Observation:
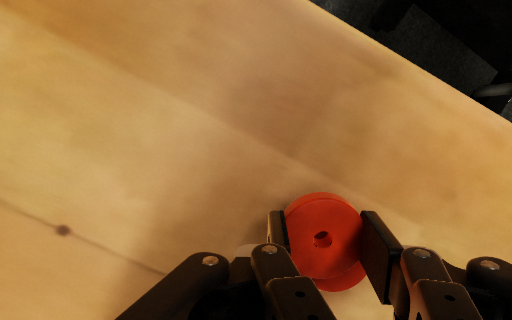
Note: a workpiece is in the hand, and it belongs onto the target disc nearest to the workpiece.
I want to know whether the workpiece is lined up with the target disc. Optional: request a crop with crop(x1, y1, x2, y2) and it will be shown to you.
crop(170, 60, 430, 320)
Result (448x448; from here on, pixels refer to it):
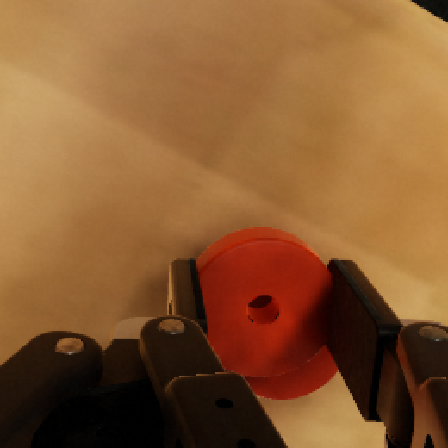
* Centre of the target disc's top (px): (287, 335)
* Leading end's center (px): (257, 294)
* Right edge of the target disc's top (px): (353, 332)
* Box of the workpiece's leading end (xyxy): [185, 226, 329, 359]
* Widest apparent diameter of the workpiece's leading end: 145 px
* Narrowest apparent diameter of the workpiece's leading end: 132 px
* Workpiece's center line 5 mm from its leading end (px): (260, 302)
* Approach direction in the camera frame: [-0.11, -0.12, 0.99]
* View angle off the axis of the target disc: 27°
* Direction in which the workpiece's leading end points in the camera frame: [0.00, -0.24, 0.97]
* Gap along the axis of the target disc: 5.4 mm
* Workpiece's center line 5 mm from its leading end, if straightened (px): (262, 300)
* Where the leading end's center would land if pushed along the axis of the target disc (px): (251, 288)
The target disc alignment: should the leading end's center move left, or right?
Right
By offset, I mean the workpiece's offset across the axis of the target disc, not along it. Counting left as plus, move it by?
-10.0 mm
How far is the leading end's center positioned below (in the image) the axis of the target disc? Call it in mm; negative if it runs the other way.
-13.4
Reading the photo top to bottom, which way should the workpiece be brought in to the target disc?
Toward the bottom
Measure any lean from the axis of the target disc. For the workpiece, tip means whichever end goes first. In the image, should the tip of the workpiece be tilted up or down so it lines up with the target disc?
down
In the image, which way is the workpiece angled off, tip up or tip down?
Tip up
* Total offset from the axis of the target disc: 16.7 mm
